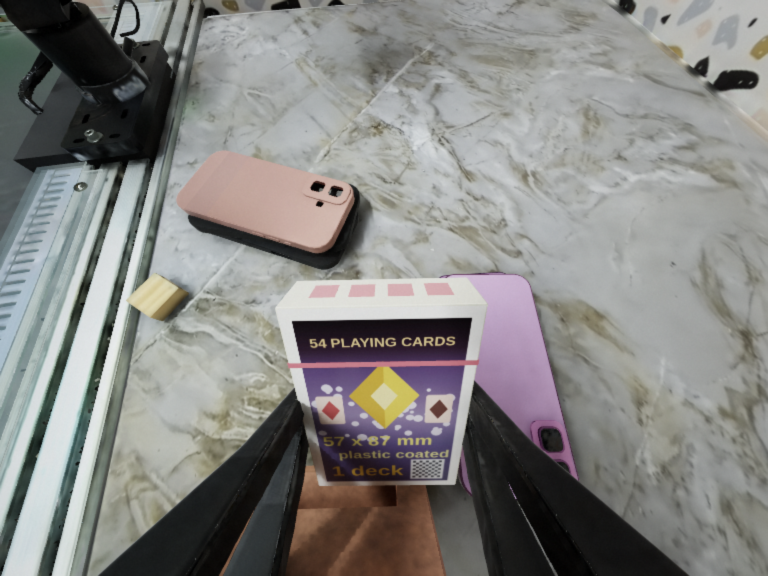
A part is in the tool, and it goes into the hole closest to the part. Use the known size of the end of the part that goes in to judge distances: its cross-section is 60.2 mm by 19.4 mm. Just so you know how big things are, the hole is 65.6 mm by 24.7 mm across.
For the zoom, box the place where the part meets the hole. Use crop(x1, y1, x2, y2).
crop(130, 126, 580, 576)
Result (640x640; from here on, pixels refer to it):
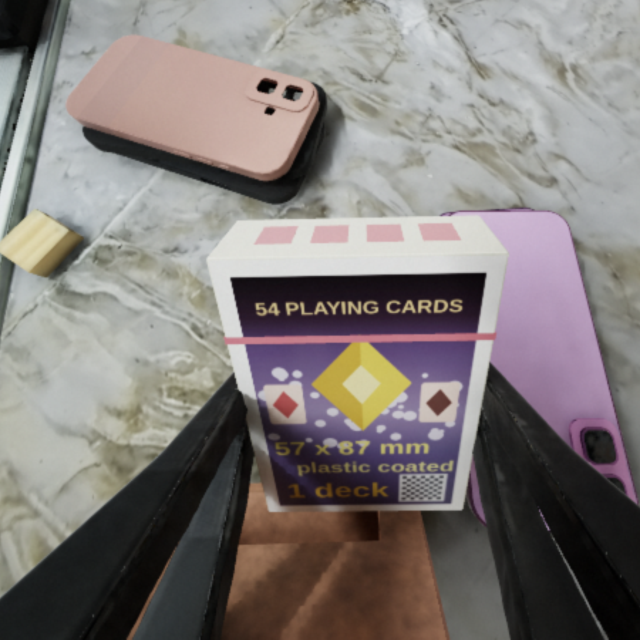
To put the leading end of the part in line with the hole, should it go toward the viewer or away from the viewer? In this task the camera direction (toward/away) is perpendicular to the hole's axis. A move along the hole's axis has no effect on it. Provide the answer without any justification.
Away
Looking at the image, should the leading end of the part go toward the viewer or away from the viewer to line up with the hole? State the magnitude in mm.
9 mm away
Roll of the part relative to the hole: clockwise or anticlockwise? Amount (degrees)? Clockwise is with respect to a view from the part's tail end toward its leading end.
1° clockwise
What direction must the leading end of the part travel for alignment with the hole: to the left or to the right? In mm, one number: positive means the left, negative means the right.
27
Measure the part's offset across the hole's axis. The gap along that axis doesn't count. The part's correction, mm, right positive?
-27 mm
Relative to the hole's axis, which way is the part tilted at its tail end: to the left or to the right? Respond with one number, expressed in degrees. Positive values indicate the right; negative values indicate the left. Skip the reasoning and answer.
-3
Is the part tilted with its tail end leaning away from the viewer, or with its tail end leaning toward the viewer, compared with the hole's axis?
Toward
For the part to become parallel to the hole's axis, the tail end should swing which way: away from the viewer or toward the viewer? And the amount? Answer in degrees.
30° away
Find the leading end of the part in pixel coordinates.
(365,478)
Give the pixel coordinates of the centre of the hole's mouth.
(284,514)
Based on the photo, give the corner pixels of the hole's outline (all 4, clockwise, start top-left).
(206,494), (377,488), (381,540), (170,547)
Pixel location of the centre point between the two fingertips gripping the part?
(362,376)
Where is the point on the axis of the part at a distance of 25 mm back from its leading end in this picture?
(363,428)
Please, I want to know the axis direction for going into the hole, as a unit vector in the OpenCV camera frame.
[0.03, 0.99, -0.10]
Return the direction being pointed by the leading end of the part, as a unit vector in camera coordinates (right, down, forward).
[0.02, 0.91, 0.42]
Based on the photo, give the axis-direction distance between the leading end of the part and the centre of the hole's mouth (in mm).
15
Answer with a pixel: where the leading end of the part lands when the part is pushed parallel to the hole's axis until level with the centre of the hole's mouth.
(366,525)
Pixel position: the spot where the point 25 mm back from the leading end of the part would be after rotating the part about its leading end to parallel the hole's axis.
(362,400)
